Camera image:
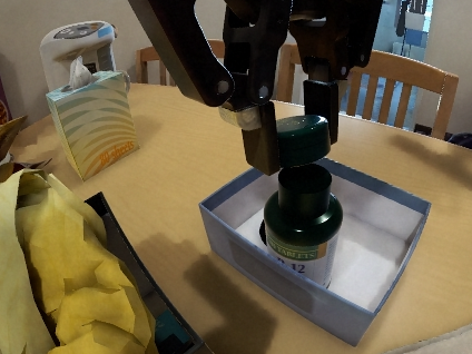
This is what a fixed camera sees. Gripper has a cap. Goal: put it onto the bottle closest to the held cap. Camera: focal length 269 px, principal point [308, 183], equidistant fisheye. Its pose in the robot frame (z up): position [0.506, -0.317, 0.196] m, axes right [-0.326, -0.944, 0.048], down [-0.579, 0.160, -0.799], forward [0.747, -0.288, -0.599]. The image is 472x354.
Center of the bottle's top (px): [305, 176]
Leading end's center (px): [296, 153]
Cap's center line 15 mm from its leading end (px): [291, 128]
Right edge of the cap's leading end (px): [331, 148]
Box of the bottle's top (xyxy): [277, 162, 332, 193]
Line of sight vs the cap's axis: 70°
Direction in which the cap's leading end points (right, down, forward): [0.15, 0.88, 0.44]
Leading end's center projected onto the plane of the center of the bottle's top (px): [296, 171]
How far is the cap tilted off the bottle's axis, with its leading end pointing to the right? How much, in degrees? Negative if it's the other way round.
+11
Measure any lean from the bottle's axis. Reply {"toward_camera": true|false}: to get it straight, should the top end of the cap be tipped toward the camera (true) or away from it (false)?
{"toward_camera": true}
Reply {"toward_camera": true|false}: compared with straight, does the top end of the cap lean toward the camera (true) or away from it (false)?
{"toward_camera": false}
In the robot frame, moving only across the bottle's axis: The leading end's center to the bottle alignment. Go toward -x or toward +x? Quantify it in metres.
-x, 0.007 m
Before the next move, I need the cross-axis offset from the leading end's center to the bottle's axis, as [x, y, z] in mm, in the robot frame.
[-7.1, -3.3, 0.0]
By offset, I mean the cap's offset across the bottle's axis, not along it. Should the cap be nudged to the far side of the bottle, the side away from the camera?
No
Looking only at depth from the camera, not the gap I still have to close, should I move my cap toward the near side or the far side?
Toward the near side.
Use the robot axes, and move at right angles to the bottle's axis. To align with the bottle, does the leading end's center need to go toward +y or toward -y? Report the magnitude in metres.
-y, 0.003 m
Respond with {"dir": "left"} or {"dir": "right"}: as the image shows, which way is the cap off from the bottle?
{"dir": "left"}
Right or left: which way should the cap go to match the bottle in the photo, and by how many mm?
Right, 5 mm
